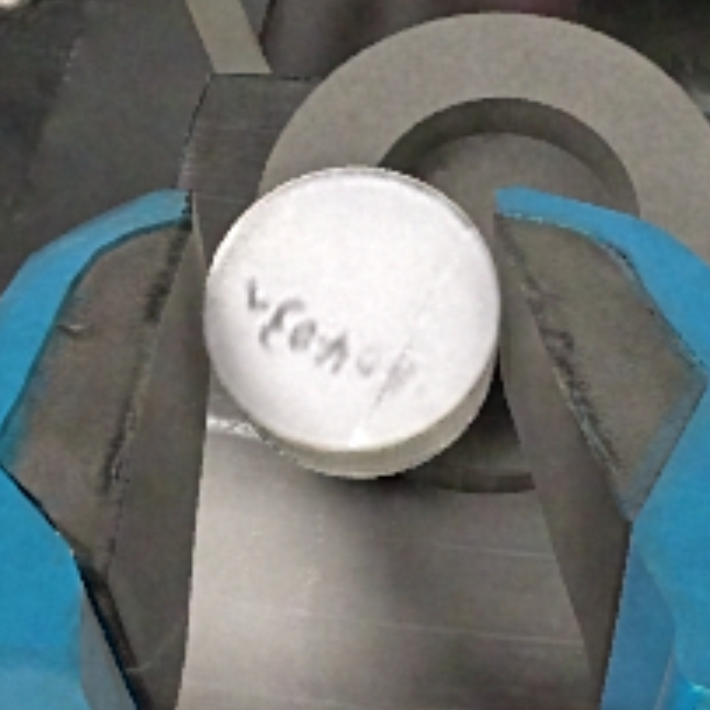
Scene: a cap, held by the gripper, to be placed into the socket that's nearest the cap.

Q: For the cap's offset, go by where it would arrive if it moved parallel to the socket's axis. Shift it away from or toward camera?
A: Away
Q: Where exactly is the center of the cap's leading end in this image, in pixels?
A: (360, 344)
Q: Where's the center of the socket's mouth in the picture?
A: (501, 221)
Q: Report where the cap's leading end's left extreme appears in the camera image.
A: (226, 346)
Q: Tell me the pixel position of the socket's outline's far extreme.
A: (489, 97)
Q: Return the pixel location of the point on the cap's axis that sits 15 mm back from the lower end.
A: (353, 319)
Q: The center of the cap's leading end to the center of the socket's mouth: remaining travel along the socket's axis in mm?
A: 4.7 mm
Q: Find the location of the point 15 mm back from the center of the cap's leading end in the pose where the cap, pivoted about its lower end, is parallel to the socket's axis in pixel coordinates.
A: (351, 317)
